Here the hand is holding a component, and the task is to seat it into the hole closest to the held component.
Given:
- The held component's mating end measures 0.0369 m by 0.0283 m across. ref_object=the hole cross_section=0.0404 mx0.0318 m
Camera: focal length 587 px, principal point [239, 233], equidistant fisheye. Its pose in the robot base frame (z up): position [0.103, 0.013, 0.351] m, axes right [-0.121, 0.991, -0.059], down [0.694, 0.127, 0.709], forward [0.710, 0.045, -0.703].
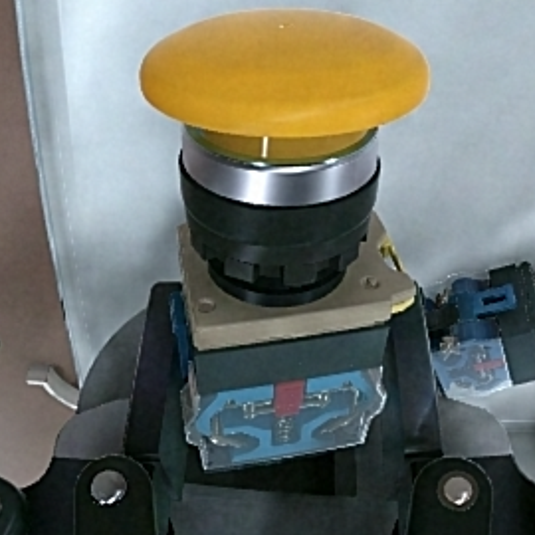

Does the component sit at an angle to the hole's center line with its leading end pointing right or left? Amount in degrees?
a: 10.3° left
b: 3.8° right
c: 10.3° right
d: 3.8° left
c
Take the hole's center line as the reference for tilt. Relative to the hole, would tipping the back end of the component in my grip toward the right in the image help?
Yes
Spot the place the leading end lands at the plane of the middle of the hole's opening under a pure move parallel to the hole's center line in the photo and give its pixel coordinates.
[266, 422]
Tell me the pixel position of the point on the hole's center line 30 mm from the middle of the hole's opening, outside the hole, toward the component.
[292, 352]
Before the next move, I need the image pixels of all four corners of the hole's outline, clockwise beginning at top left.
[183, 354], [351, 372], [357, 496], [166, 480]
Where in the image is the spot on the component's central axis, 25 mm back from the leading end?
[274, 328]
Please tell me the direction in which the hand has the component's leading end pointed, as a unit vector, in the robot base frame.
[0.98, 0.14, 0.15]
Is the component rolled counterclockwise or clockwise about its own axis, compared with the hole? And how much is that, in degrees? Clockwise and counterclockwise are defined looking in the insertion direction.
12.8° counterclockwise
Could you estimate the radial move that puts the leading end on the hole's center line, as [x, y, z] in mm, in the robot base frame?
[0.0, 0.0, 0.5]
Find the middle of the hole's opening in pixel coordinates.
[266, 424]
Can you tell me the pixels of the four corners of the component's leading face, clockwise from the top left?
[188, 370], [325, 351], [362, 450], [204, 477]
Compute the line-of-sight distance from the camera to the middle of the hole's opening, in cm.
13.2 cm
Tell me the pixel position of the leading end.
[270, 410]
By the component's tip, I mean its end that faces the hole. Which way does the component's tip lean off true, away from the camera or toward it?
Toward
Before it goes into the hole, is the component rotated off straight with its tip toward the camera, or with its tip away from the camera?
It's rotated with its tip toward the camera.
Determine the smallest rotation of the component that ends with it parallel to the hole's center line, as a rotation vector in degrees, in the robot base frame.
[0, 9, -8]
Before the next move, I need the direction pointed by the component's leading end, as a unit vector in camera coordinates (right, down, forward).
[0.01, 0.81, 0.59]
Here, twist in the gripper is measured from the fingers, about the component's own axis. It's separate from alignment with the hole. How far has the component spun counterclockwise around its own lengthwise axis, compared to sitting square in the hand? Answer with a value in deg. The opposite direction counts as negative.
+13.2
